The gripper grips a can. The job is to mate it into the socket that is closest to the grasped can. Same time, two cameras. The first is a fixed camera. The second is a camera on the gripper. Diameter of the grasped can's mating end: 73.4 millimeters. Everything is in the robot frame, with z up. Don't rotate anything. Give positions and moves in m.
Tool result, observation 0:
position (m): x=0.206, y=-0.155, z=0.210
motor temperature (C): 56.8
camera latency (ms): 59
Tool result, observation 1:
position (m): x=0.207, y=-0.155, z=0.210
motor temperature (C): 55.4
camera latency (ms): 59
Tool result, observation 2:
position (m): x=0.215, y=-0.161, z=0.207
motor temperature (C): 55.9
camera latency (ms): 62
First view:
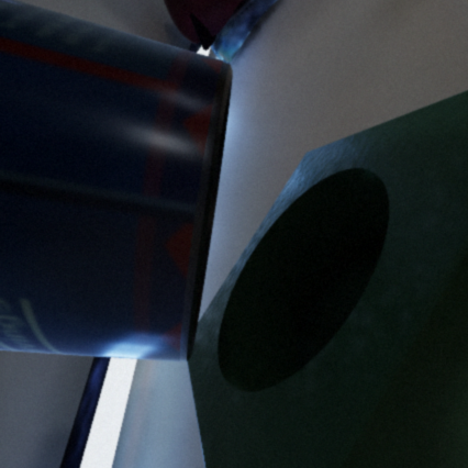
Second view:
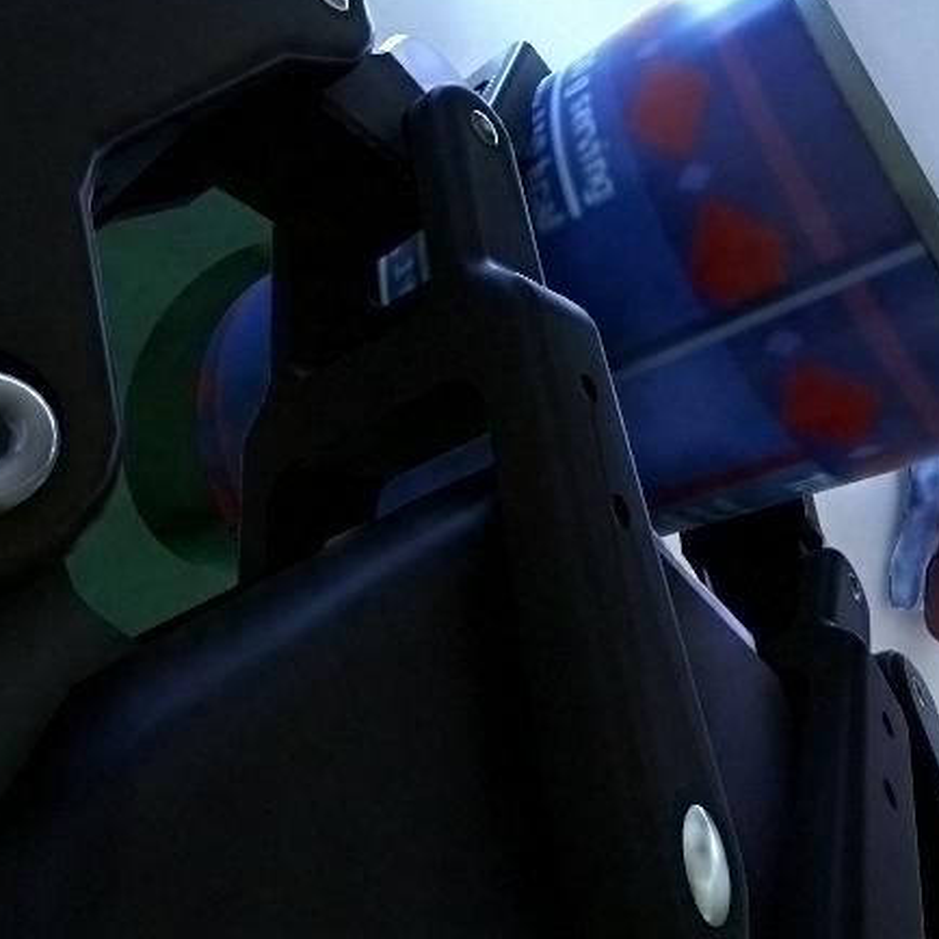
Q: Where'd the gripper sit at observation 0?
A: x=0.206, y=-0.155, z=0.210
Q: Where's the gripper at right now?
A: x=0.215, y=-0.161, z=0.207
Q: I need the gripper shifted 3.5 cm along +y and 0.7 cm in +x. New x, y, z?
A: x=0.222, y=-0.126, z=0.207
